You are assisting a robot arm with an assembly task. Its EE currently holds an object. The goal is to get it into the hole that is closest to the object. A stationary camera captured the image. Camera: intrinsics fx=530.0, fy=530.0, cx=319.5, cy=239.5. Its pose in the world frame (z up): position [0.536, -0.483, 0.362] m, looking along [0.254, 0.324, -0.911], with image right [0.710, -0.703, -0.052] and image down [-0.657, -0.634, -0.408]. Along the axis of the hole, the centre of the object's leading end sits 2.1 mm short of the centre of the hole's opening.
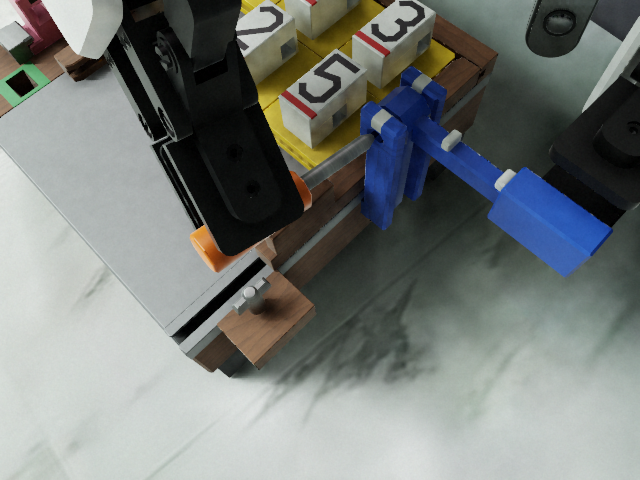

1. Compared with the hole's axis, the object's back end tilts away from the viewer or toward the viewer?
Toward
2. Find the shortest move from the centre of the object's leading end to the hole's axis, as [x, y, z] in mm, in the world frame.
[0.0, 0.3, -3.1]
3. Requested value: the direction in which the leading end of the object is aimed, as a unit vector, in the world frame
[0.99, -0.08, -0.07]
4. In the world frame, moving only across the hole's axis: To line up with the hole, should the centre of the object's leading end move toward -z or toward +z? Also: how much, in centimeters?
0.3 cm -z
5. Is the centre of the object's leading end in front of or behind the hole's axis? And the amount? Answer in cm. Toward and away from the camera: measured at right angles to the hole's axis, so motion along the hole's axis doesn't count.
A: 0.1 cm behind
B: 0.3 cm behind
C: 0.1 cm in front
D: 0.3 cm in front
D
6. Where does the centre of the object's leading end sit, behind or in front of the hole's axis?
In front
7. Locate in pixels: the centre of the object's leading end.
(372, 136)
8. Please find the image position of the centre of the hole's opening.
(375, 137)
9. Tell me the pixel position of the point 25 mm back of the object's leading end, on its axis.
(322, 171)
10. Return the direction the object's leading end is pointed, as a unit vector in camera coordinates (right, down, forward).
[0.77, -0.57, 0.29]
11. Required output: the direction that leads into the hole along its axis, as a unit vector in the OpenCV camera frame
[0.71, -0.66, 0.25]
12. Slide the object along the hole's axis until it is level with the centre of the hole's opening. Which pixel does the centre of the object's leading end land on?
(376, 133)
